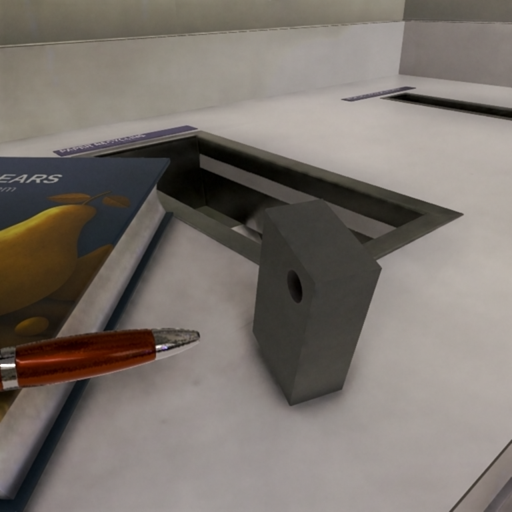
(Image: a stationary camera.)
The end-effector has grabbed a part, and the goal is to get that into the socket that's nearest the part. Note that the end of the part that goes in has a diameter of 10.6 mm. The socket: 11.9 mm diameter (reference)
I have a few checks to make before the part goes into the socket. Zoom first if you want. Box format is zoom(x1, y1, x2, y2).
zoom(90, 190, 380, 480)
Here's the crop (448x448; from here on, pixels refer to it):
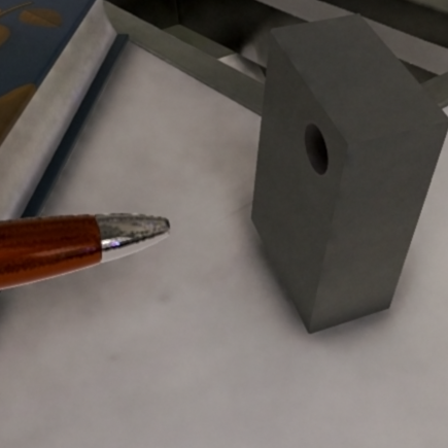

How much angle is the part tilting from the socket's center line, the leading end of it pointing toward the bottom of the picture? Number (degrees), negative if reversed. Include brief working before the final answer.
Leading end at [168, 226]
20 mm back along its center line: [72, 242]
If it were straight, that would be at [73, 250]
The difference has a component of 8.4 px toward the top of the picture
At about 5.0 px/mm, that's 8.4 / 5.0 = 1.7 mm
Its back end leans asin(1.7 / 20) = 5° that way, so its leading end points toward the bottom of the picture
Answer: 5

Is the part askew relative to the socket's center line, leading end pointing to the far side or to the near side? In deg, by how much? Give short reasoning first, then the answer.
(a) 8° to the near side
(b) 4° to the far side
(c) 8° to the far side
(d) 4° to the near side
If it were straight, the part would be seen about 80° from end-on
It's seen about 76° from end-on
Its back end leans 80 - 76 = 4° to the near side, so its leading end points to the far side
Answer: b

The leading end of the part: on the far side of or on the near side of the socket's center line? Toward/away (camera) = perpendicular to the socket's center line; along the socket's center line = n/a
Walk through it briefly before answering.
Leading end at [168, 226], socket at [316, 149]
Gap along the axis ≈ 35.1 mm
Pushed straight in, it lands at [317, 188]
Its miss has a component of 8.0 px to the far side
Scale that way ≈ 1.71 px/mm
Offset = 8.0 / 1.71 = 4.7 mm
Answer: Far side

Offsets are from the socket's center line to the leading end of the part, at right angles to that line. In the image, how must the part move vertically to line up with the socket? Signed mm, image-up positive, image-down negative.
+8.6 mm

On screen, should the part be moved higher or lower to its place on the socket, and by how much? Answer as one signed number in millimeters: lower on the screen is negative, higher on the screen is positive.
+8.6 mm

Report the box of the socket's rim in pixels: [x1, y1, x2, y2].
[304, 122, 328, 175]

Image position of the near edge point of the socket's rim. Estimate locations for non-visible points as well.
[326, 145]

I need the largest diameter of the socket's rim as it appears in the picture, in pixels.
53 px

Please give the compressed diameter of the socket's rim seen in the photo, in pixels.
21 px

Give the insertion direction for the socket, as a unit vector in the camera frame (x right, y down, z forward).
[0.93, -0.19, 0.33]

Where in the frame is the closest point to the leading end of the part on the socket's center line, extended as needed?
[163, 185]

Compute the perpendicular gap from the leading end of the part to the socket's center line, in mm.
9.8 mm
